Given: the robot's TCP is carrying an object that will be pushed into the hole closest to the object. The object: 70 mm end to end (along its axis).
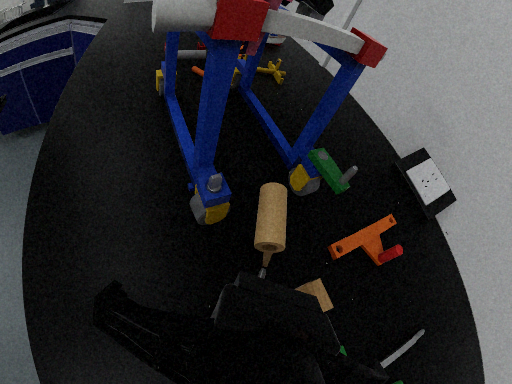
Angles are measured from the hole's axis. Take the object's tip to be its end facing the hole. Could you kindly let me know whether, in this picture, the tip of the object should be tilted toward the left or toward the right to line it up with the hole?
The tip should be tilted toward the left.

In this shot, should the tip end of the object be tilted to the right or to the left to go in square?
It should be tilted to the left.

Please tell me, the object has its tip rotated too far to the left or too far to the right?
Too far to the right.

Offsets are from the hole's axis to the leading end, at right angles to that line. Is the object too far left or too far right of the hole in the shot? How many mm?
Left, 3.3 mm
